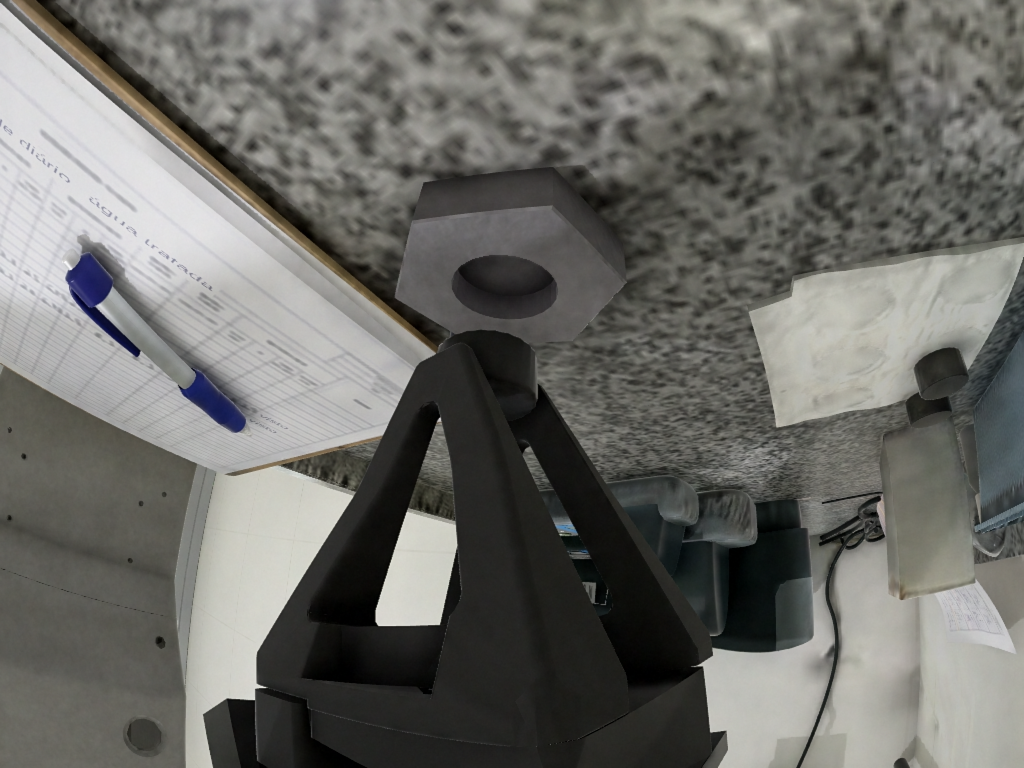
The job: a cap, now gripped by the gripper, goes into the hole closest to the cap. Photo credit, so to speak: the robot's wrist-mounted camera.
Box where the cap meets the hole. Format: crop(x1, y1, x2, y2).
crop(410, 210, 630, 430)
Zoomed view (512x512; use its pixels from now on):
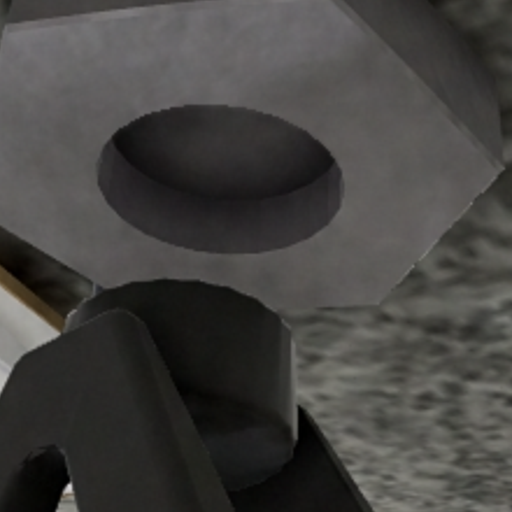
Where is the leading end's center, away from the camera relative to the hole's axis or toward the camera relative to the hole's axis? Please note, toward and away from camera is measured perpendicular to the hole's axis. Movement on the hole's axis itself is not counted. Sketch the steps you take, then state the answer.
Leading end at (178, 341), hole at (219, 186)
Gap along the axis ≈ 15.2 mm
Pushed straight in, it lands at (190, 225)
Its miss has a component of 42.3 px away from the camera
Scale that way ≈ 5.29 px/mm
Offset = 42.3 / 5.29 = 8.0 mm
=> Away
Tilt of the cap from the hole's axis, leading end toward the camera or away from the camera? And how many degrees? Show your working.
Leading end at (178, 341)
10 mm back along its center line: (174, 423)
If it were straight, that would be at (169, 425)
The difference has a component of 2.3 px toward the camera
At about 4.04 px/mm, that's 2.3 / 4.04 = 0.6 mm
Its rear end leans asin(0.6 / 10) = 3° that way, so its leading end points away from the camera
=> 3° away
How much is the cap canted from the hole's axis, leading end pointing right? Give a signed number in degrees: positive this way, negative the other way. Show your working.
Leading end at (178, 341)
10 mm back along its center line: (174, 423)
If it were straight, that would be at (169, 425)
The difference has a component of 4.4 px right
At about 9.71 px/mm, that's 4.4 / 9.71 = 0.5 mm
Its rear end leans asin(0.5 / 10) = 3° that way, so its leading end points left
=> -3
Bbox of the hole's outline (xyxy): [96, 104, 345, 254]
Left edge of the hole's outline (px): (95, 174)
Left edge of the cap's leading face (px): (61, 334)
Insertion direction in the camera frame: [0.07, -0.90, 0.44]
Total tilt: 4°
